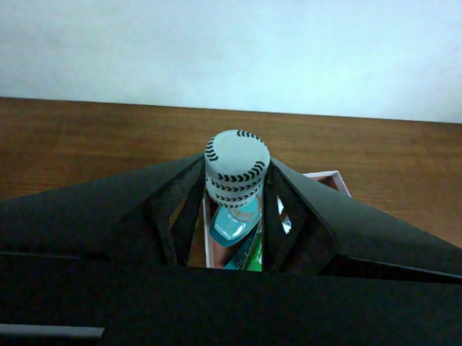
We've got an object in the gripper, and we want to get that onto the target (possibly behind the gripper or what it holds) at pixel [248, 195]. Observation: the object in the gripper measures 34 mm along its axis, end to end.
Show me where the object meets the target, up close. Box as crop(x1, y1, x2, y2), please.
crop(160, 130, 270, 240)
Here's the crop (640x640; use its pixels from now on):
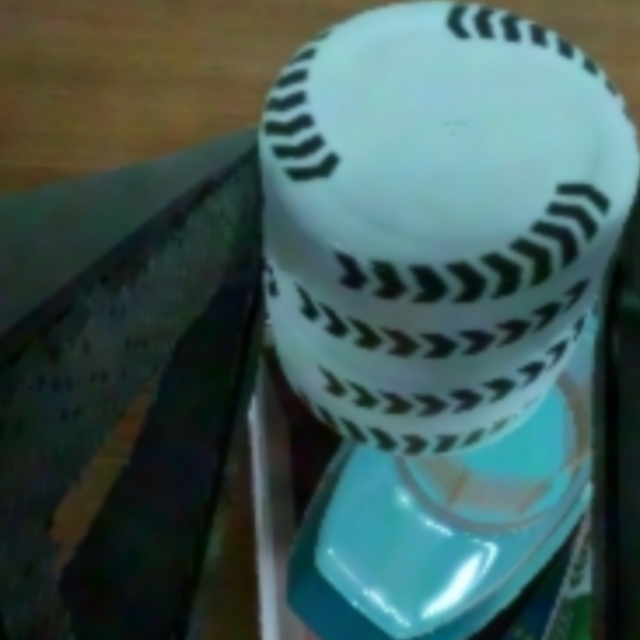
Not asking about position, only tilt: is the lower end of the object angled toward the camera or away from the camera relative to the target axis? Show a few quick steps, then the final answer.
If it were straight, the object would be seen about 20° from end-on
It's seen about 29° from end-on
Its top leans 29 - 20 = 9° away from the camera, so its lower end points toward the camera
=> Toward
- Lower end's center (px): [419, 321]
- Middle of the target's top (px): [514, 383]
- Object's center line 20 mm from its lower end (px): [436, 220]
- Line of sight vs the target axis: 18°
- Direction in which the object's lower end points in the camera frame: [-0.07, 0.54, 0.84]
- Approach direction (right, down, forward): [-0.04, 0.41, 0.91]
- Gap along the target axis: 10.6 mm
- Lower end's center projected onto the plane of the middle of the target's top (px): [415, 350]
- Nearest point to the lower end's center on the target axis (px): [529, 357]
